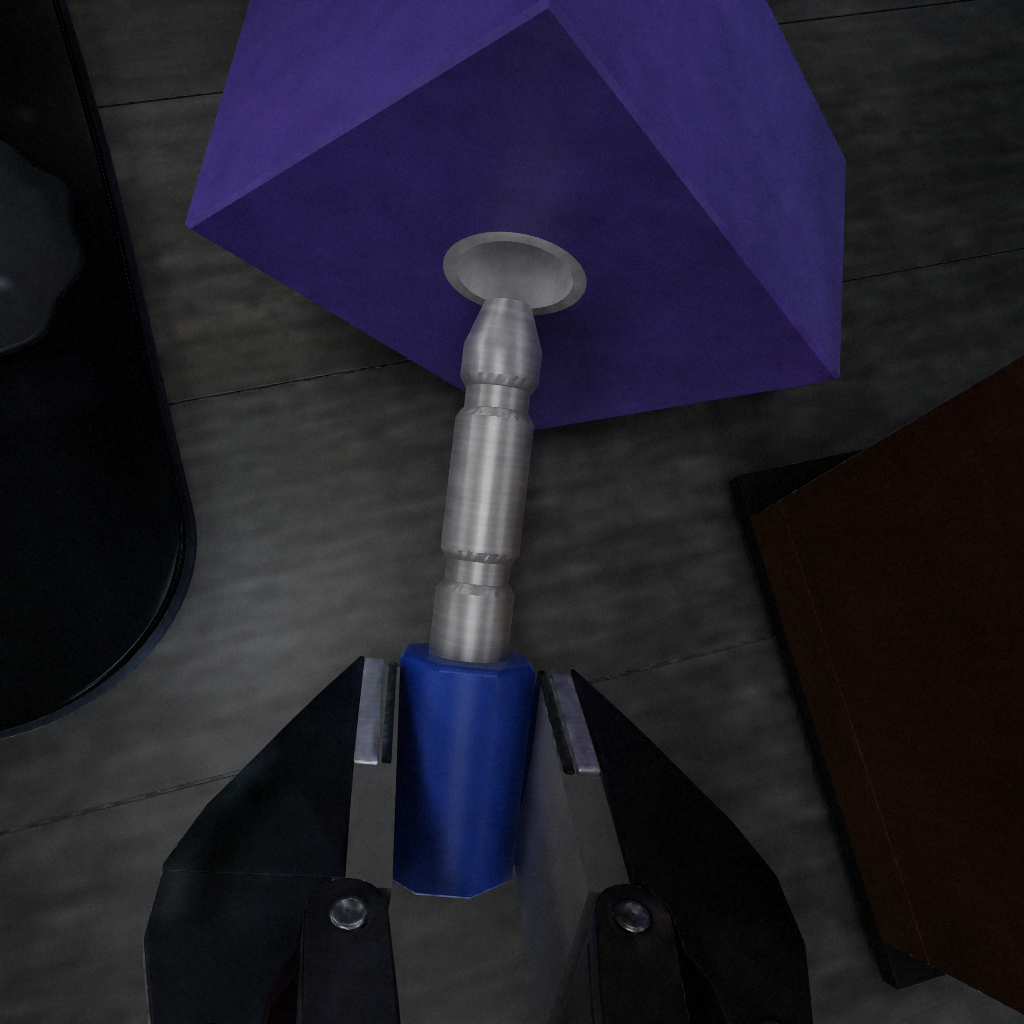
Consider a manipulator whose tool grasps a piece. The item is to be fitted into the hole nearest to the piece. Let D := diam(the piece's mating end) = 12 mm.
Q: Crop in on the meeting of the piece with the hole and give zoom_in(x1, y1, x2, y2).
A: zoom_in(280, 130, 790, 640)
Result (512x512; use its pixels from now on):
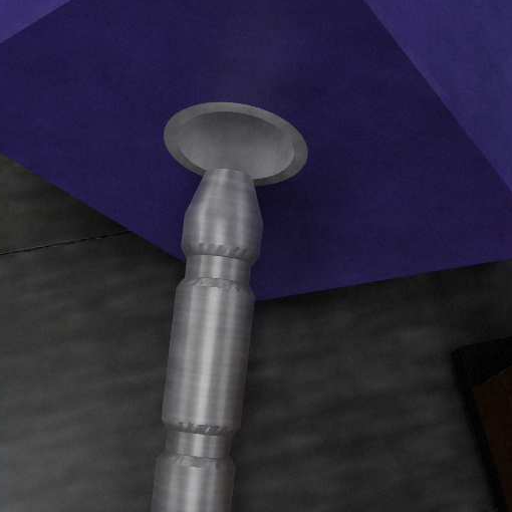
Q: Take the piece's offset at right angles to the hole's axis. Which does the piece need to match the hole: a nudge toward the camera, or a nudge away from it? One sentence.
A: It needs a nudge toward the camera.
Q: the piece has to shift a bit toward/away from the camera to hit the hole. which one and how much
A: toward, 1.9 mm
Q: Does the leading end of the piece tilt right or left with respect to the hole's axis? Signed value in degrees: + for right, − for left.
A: -2
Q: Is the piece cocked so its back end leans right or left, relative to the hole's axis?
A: Right
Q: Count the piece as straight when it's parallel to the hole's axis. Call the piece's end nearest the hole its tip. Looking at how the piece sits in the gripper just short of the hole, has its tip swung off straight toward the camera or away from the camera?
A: Its tip has swung 14° toward the camera.
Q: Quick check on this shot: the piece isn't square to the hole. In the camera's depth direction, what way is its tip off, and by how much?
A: Toward the camera, 14°
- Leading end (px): (229, 174)
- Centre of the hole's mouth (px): (235, 147)
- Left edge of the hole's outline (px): (177, 137)
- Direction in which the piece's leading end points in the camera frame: [0.11, -0.99, 0.01]
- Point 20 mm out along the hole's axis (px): (216, 269)
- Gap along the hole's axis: 3.4 mm
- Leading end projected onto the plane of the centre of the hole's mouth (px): (232, 154)
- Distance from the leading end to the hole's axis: 1.9 mm
